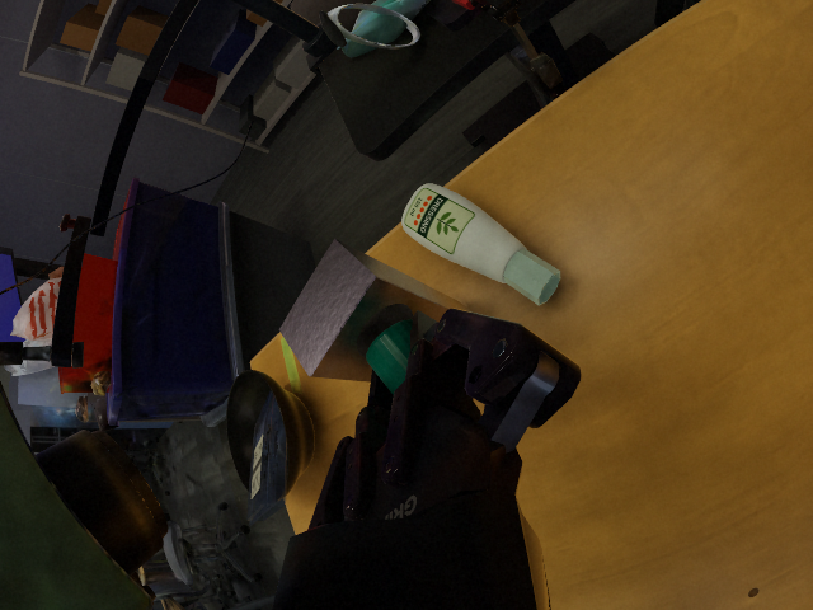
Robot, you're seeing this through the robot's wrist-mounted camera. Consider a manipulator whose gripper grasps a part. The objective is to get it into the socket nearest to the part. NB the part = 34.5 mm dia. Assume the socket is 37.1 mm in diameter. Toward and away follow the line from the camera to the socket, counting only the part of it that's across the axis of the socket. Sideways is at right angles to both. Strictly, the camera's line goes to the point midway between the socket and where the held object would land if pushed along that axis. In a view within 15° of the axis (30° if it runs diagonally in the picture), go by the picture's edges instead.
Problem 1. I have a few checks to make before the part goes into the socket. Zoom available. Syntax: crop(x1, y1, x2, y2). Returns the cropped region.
crop(320, 270, 450, 400)
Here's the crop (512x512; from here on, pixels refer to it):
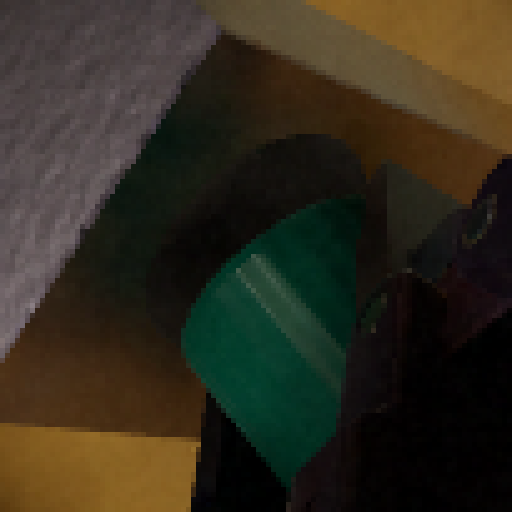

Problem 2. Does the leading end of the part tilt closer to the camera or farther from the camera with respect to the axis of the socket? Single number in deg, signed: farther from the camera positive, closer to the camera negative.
-10

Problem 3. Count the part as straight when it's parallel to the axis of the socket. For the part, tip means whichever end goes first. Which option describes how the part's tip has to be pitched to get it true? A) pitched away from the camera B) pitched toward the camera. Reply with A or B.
A
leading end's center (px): (281, 278)
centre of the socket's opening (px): (259, 245)
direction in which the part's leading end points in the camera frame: [-0.59, -0.68, 0.44]
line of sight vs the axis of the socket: 56°
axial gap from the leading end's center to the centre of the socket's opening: 5.2 mm
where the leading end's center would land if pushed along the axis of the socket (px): (259, 255)
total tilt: 11°
